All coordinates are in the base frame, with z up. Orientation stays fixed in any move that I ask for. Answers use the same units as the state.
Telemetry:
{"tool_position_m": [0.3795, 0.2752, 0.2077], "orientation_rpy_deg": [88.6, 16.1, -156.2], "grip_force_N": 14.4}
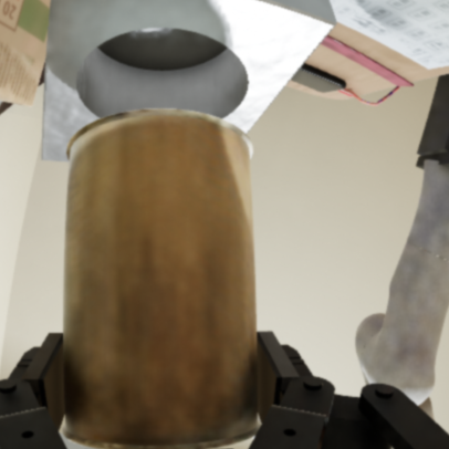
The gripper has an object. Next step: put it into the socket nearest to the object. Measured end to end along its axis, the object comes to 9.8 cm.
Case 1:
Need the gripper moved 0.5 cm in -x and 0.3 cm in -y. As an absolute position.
[0.3745, 0.2722, 0.2077]
